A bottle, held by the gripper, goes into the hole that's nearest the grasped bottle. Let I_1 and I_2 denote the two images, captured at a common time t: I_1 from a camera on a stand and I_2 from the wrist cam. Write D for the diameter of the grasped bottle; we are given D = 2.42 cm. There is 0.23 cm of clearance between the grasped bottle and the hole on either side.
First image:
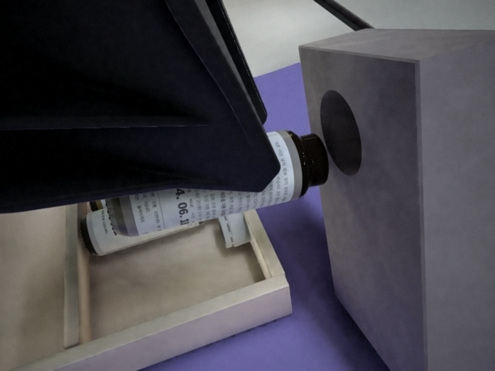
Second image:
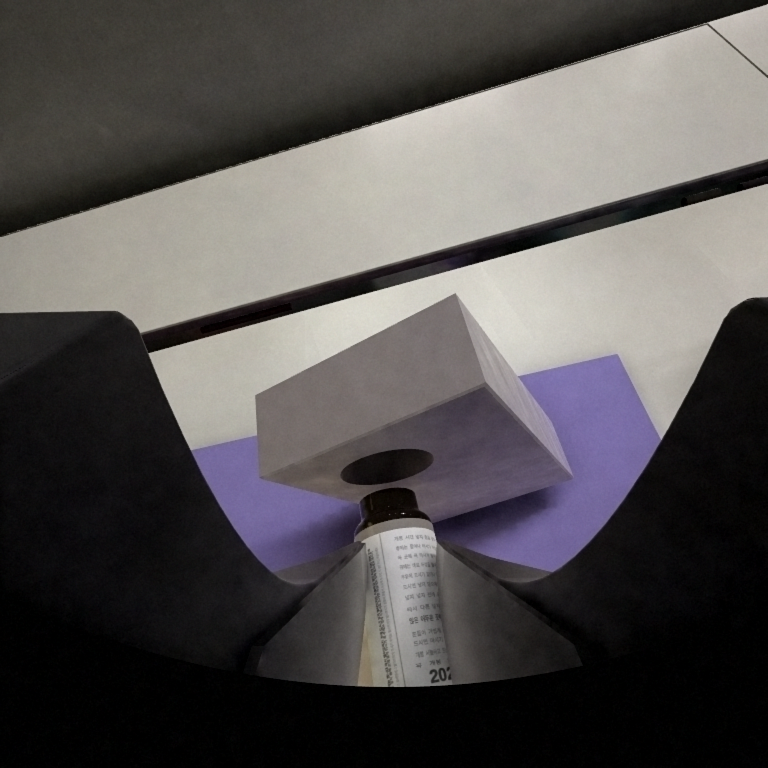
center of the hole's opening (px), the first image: (339, 133)
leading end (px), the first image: (316, 159)
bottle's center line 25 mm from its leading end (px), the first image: (248, 173)
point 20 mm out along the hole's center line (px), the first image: (281, 150)
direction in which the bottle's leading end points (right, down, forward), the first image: [0.95, -0.20, 0.24]
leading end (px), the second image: (387, 500)
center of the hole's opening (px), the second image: (387, 468)
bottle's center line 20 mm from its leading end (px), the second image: (399, 564)
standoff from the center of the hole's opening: 6 mm
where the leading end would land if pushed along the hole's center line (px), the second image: (383, 480)
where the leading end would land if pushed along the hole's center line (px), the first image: (333, 154)

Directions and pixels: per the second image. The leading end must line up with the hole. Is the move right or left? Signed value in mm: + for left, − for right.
-2

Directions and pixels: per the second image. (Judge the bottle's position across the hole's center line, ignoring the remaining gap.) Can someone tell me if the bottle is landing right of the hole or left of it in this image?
It's landing left of it.

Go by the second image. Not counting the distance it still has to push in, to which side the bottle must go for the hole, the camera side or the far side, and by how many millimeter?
To the camera side, 11 mm.

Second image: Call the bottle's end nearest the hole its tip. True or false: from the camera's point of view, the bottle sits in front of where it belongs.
False

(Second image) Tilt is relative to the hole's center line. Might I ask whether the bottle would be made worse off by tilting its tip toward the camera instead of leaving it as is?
No

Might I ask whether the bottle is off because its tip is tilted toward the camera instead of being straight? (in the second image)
No

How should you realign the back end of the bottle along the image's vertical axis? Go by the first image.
Tilt it down
